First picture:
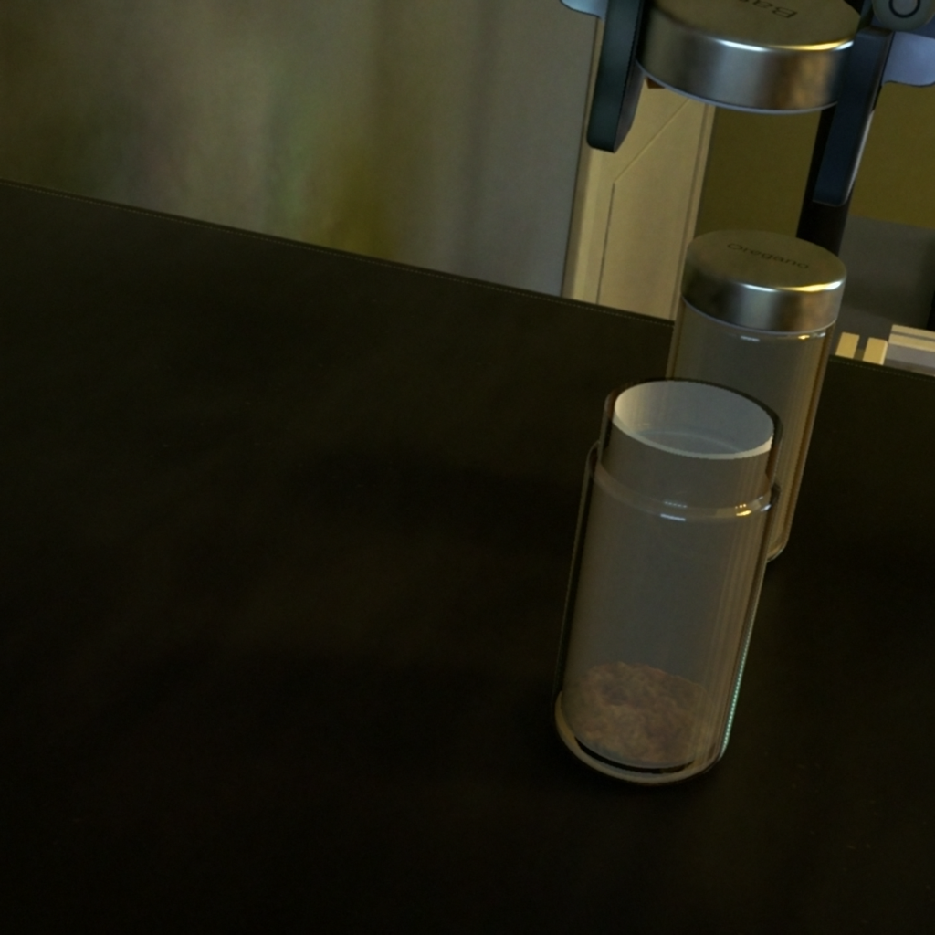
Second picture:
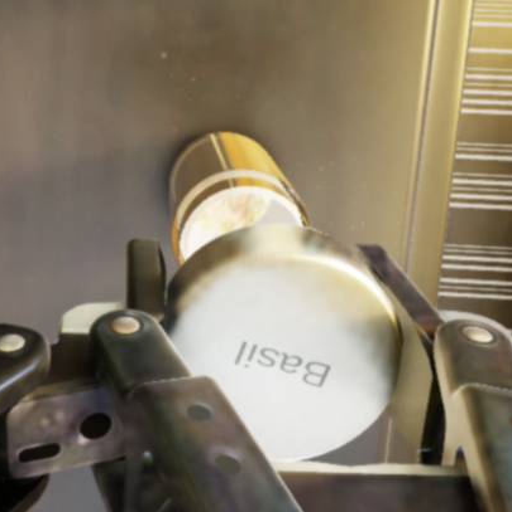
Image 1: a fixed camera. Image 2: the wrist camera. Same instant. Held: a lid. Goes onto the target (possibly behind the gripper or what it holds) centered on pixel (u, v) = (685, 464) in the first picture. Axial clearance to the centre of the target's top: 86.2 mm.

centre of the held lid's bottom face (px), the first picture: (740, 70)
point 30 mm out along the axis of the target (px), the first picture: (707, 342)
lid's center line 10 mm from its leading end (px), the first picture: (751, 22)
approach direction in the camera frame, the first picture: [-0.09, 0.87, 0.48]
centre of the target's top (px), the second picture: (241, 238)
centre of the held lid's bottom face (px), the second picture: (268, 324)
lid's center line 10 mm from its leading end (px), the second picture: (278, 352)
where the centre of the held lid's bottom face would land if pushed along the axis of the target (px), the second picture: (229, 209)
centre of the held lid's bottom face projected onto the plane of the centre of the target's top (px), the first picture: (675, 442)
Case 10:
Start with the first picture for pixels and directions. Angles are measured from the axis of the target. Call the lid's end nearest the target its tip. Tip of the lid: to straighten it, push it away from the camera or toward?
Toward
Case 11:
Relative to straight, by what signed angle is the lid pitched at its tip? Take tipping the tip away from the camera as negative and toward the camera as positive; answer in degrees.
-6°
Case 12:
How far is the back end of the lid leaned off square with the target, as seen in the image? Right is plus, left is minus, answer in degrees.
2°
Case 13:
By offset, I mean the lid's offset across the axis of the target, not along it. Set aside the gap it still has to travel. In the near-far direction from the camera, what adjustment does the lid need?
Move it nearer the camera.
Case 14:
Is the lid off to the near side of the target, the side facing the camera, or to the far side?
far
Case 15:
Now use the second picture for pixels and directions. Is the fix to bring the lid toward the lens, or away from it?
Away from the lens, 10.0 mm.
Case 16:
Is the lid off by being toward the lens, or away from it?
Toward the lens, 10.0 mm.
